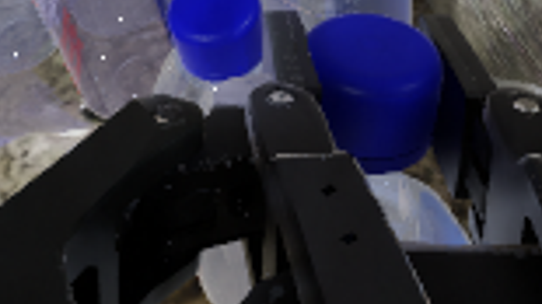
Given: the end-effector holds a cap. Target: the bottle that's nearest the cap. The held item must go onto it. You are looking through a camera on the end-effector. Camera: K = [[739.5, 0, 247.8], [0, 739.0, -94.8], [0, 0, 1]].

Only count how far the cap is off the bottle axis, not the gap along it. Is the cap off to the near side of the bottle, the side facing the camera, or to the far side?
far
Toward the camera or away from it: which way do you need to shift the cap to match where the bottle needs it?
Toward
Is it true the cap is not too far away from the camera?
No
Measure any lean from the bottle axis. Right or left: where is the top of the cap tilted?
right
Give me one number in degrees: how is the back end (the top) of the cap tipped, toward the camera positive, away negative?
-18°
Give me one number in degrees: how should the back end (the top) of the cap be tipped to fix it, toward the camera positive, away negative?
+18°
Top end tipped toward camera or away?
away
